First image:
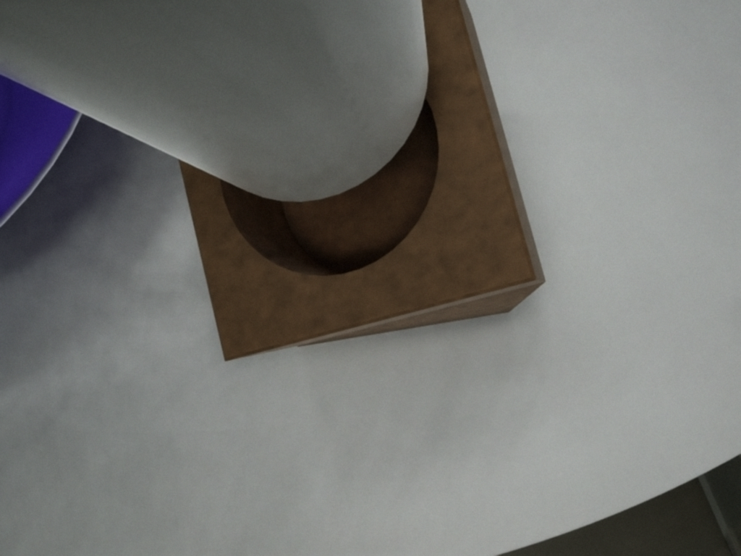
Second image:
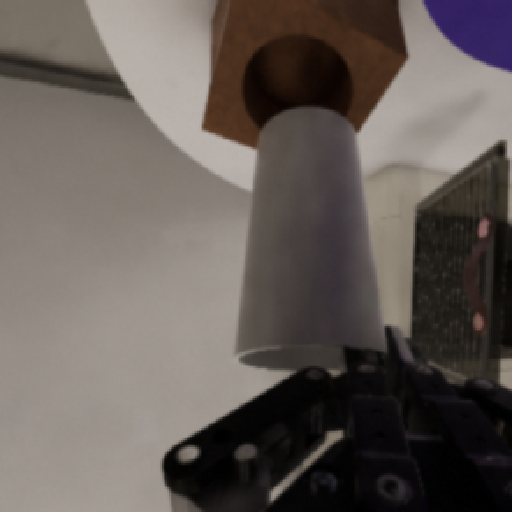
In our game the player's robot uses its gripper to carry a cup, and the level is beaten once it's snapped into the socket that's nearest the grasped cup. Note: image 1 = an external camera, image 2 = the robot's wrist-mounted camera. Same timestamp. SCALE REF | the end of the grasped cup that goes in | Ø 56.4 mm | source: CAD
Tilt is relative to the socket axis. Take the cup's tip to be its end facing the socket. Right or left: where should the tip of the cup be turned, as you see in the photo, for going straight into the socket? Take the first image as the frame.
right
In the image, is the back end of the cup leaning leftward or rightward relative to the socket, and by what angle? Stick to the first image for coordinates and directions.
Rightward, 6°
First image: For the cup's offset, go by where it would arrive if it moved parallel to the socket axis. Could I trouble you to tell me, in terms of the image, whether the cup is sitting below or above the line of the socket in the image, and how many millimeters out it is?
Above, 12 mm
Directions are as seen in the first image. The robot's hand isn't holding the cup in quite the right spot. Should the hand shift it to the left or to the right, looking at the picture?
It should shift it to the left.
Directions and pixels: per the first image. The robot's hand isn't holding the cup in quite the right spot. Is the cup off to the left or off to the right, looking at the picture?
It's off to the right.
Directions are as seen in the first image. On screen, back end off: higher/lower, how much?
Higher, 6°
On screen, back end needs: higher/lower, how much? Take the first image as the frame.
Lower, 6°
